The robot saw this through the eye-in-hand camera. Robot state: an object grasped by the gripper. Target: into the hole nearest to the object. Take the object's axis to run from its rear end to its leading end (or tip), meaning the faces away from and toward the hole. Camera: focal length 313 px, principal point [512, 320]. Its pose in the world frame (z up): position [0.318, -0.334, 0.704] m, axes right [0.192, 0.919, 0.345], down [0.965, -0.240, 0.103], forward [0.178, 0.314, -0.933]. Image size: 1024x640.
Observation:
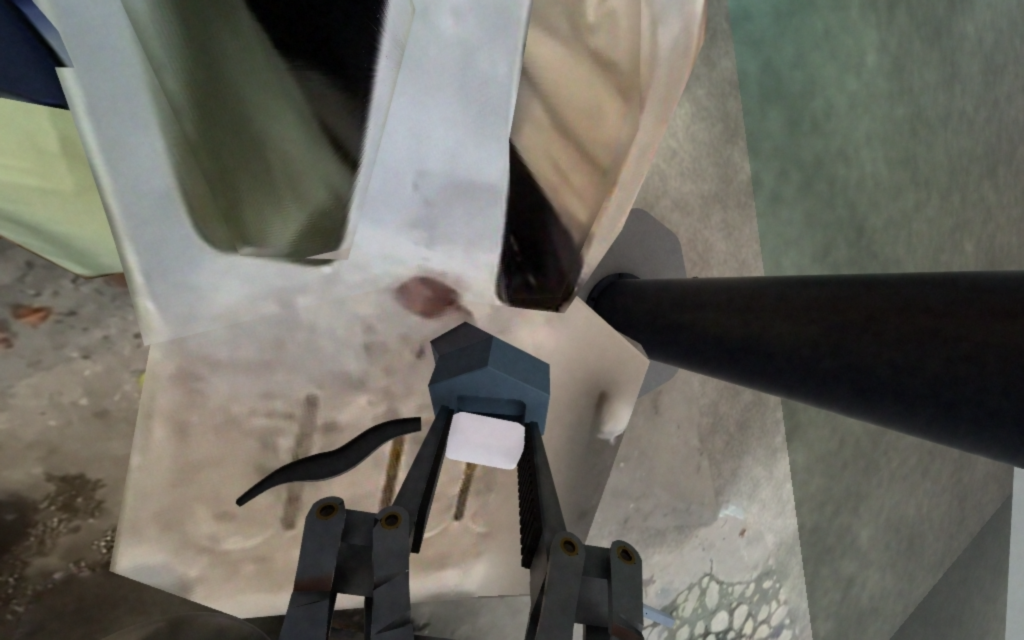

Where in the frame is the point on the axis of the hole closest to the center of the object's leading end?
[486, 430]
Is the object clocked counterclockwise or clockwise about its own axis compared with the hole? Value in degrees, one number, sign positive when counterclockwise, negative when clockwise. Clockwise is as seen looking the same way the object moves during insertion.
-12
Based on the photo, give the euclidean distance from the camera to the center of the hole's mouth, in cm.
19.3 cm
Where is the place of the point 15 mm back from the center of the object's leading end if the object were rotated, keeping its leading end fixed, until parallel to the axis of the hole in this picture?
[483, 453]
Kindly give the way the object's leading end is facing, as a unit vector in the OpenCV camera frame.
[0.06, -0.62, 0.78]
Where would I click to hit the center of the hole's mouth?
[489, 412]
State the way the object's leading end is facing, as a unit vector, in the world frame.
[-0.44, 0.45, -0.77]
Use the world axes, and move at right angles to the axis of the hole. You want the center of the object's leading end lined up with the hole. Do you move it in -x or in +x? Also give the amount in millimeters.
+x, 2.3 mm
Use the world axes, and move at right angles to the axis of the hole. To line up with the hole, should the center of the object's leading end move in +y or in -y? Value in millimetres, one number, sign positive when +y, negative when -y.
-0.5
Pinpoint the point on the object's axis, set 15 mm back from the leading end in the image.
[483, 453]
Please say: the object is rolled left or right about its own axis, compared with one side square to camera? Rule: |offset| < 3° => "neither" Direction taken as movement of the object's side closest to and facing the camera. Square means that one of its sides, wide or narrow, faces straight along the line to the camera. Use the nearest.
Right
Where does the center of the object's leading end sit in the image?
[487, 427]
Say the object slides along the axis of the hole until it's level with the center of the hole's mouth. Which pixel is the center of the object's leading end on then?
[489, 409]
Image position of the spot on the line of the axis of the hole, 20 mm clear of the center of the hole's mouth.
[484, 444]
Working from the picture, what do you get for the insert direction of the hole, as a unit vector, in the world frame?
[-0.44, 0.47, -0.76]
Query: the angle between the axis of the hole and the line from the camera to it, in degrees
56°
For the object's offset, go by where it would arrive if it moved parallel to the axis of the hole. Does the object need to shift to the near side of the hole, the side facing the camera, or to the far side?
far
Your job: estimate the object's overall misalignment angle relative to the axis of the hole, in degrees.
1°
